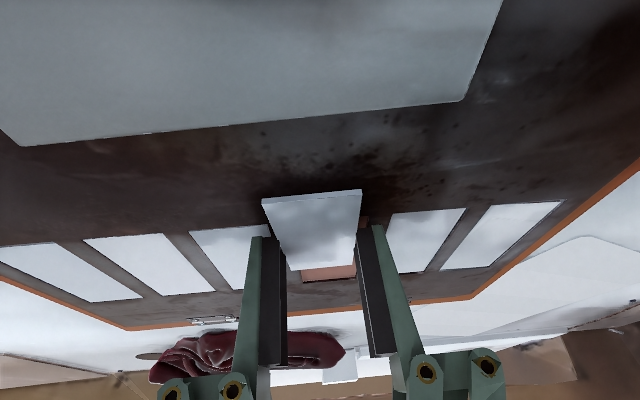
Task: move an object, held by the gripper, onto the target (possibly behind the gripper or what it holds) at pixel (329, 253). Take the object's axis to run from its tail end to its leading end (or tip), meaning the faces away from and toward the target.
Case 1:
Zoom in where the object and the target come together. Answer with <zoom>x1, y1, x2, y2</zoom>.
<zoom>150, 70, 480, 400</zoom>
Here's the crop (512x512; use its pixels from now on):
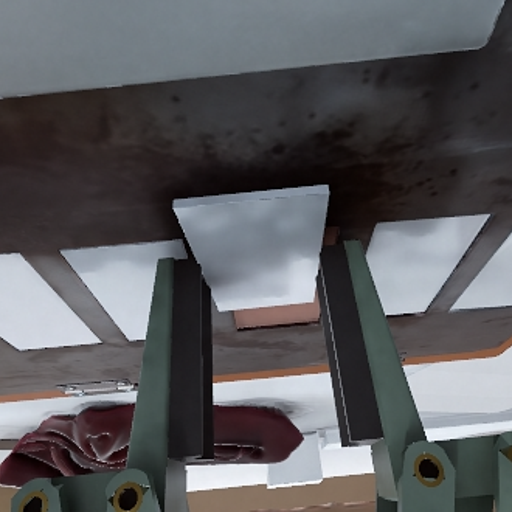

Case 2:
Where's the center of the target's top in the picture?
(278, 283)

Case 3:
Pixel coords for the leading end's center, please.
(260, 259)

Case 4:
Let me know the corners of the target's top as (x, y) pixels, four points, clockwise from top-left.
(217, 229), (339, 219), (319, 320), (236, 327)

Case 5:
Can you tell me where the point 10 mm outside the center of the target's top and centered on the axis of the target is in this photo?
(281, 310)

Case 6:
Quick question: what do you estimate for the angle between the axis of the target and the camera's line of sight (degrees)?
64

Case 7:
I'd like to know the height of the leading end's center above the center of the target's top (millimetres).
5.8

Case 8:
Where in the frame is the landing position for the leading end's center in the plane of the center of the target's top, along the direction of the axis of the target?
(258, 243)

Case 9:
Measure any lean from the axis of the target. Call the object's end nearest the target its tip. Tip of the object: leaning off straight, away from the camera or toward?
Toward

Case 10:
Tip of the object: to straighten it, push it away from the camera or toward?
Away

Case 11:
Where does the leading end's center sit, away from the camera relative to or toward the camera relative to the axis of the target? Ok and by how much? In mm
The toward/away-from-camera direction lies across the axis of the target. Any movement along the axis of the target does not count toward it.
29.3 mm toward

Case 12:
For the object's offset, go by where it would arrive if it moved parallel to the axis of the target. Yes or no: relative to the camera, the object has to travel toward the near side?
No

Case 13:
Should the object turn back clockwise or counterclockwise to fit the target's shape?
clockwise

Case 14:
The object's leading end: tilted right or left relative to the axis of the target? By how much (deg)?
0°

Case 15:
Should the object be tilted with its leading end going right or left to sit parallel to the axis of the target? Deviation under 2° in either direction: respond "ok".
ok

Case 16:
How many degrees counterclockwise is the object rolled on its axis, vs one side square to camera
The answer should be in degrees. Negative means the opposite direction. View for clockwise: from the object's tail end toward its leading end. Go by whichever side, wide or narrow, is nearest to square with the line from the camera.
1
